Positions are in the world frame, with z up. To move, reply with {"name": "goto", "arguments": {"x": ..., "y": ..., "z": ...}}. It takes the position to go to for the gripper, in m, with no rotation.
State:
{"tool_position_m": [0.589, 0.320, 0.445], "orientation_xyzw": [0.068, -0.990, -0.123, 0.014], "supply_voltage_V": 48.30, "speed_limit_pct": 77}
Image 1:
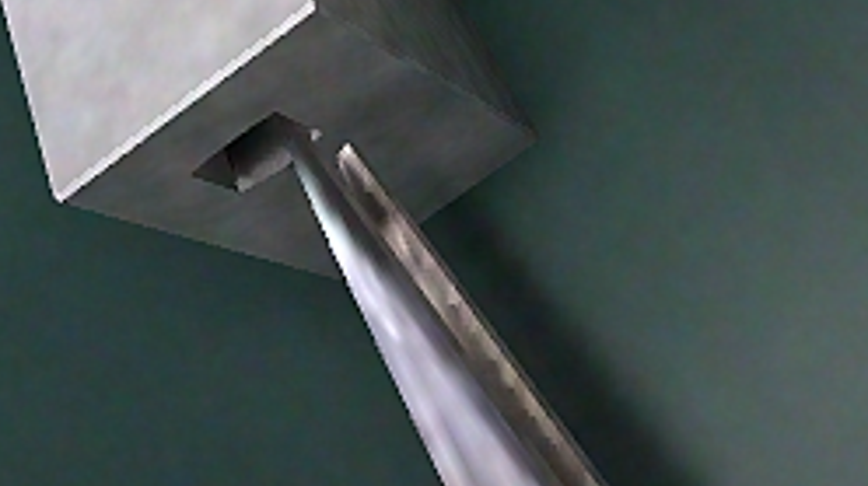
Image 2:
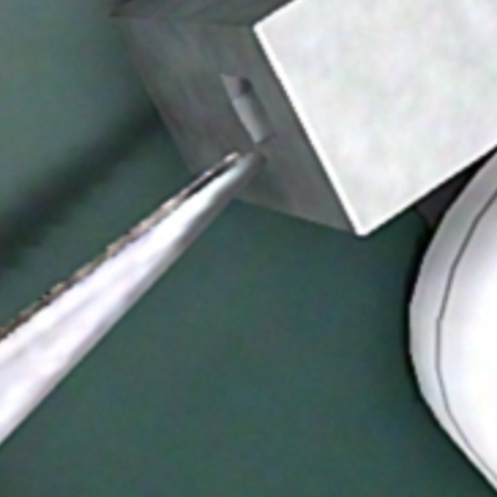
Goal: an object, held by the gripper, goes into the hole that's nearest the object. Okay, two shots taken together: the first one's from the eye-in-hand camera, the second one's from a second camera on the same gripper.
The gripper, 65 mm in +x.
{"name": "goto", "arguments": {"x": 0.654, "y": 0.320, "z": 0.445}}
